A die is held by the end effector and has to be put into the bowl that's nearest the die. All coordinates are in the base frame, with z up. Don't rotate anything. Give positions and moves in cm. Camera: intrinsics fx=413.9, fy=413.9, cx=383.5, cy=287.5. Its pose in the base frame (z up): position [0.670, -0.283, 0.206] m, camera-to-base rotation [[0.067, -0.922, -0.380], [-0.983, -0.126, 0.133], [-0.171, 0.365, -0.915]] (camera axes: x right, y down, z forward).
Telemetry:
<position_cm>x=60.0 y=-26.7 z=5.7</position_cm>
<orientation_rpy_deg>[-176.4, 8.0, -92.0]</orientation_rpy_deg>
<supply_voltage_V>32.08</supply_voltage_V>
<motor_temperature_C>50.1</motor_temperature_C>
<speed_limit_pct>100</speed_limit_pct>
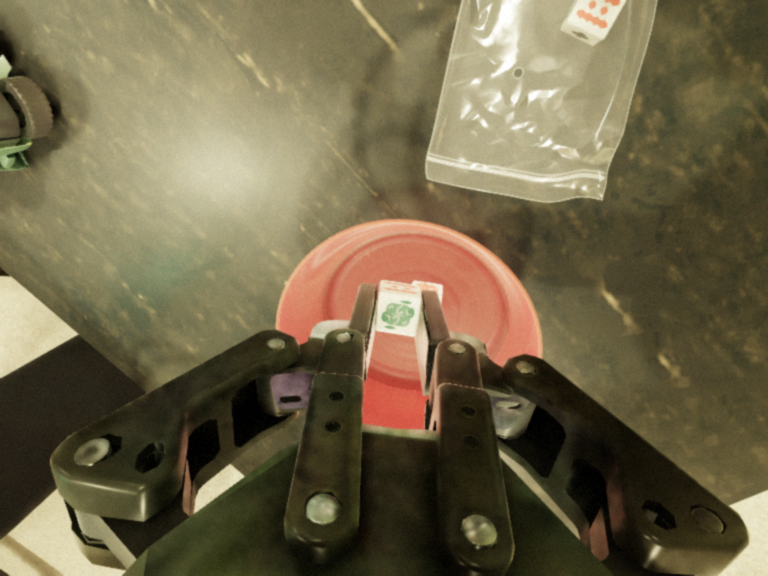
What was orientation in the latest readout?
[-176.4, 8.0, -92.0]

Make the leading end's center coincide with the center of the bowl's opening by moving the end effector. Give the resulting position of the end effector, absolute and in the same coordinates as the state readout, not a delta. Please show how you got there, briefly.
Now at x=60.0 y=-26.7 z=5.7
Move by x=-2.8 y=-0.3 z=-0.8
x: 60.0 - 2.8 = 57.2
y: -26.7 - 0.3 = -27.0
z: 5.7 - 0.8 = 4.9
So: x=57.2 y=-27.0 z=4.9

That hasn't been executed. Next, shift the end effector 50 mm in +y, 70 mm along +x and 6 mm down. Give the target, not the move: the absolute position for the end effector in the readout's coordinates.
x=67.0 y=-21.7 z=5.1
